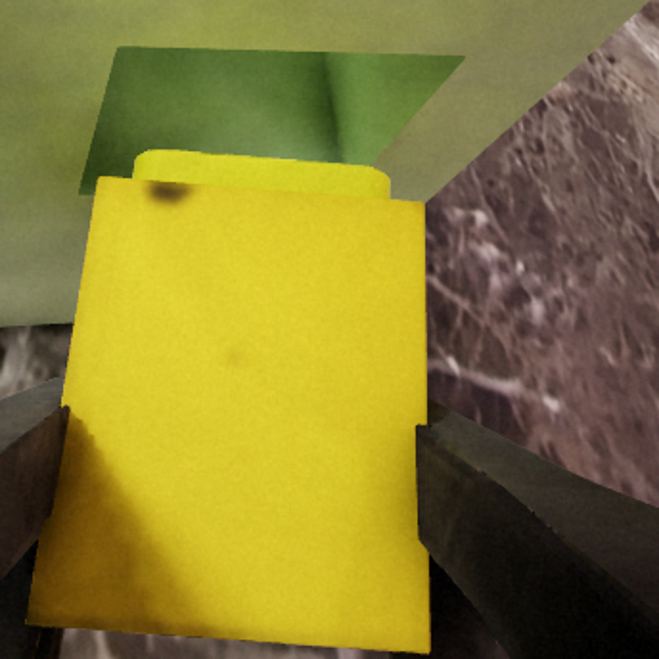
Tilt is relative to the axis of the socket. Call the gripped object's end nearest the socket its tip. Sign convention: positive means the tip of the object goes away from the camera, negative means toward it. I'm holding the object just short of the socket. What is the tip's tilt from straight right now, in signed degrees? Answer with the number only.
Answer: 3
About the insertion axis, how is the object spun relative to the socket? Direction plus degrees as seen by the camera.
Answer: CCW 13°
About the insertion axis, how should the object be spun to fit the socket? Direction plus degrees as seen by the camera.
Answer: CW 13°
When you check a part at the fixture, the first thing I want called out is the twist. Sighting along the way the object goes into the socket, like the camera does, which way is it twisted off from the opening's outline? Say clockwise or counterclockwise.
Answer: counterclockwise
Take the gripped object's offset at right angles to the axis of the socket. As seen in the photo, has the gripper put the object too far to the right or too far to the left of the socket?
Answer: It has put it too far to the left.
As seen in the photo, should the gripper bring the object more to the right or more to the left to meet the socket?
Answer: It should bring it more to the right.
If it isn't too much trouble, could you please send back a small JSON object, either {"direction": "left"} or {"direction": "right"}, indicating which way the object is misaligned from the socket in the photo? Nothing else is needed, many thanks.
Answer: {"direction": "left"}
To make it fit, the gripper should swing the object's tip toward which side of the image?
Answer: Left
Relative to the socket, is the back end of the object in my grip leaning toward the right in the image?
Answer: No
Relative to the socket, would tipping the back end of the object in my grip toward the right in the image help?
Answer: Yes
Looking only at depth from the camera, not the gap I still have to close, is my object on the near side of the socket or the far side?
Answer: It's on the far side.
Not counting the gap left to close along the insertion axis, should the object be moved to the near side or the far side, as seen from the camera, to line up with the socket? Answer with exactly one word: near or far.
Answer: near
